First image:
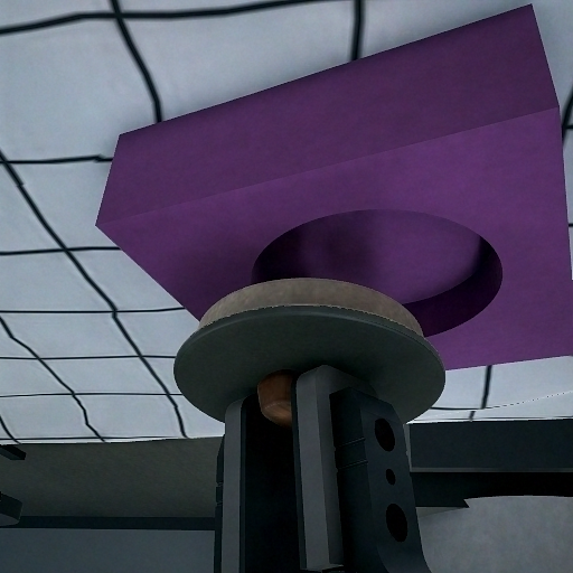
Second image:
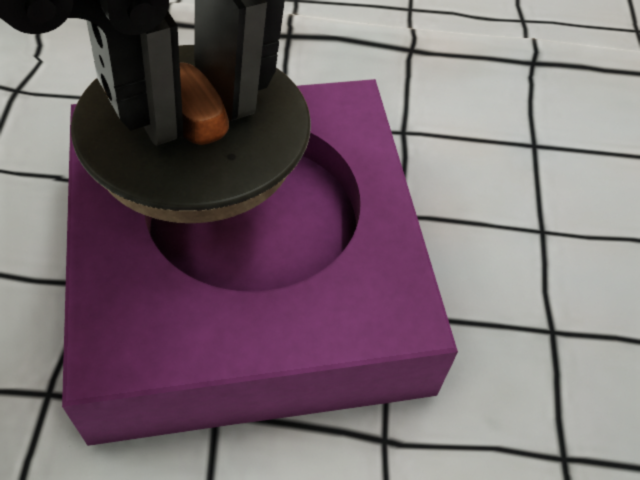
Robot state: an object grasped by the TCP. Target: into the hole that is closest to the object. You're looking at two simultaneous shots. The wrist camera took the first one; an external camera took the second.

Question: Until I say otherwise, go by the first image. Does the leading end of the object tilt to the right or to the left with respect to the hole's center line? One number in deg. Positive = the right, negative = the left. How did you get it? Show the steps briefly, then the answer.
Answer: Leading end at (309, 342)
10 mm back along its center line: (308, 380)
If it were straight, that would be at (308, 382)
The difference has a component of 0.4 px to the right
At about 4.41 px/mm, that's 0.4 / 4.41 = 0.1 mm
Its back end leans asin(0.1 / 10) = 1° that way, so its leading end points to the left
Answer: -1

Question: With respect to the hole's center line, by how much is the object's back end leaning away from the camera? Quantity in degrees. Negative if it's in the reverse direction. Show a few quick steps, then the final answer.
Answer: If it were straight, the object would be seen about 63° from end-on
It's seen about 59° from end-on
Its back end leans 63 - 59 = 4° nearer to the camera, so its leading end points further from the camera
Answer: -4
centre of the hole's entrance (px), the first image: (373, 287)
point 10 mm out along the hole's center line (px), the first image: (374, 323)
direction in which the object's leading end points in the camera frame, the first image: [0.05, -0.81, 0.59]
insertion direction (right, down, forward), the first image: [0.05, -0.85, 0.53]
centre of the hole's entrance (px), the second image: (253, 198)
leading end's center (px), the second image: (195, 149)
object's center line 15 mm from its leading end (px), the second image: (192, 107)
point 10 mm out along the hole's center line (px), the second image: (252, 176)
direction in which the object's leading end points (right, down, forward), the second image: [-0.07, 0.62, 0.78]
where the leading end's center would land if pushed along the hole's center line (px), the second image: (201, 186)
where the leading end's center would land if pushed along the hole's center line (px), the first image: (311, 285)

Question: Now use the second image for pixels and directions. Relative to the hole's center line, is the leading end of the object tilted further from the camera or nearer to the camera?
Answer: nearer

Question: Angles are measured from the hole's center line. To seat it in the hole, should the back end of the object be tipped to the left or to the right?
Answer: left

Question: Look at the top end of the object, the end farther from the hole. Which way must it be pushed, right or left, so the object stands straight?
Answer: Left
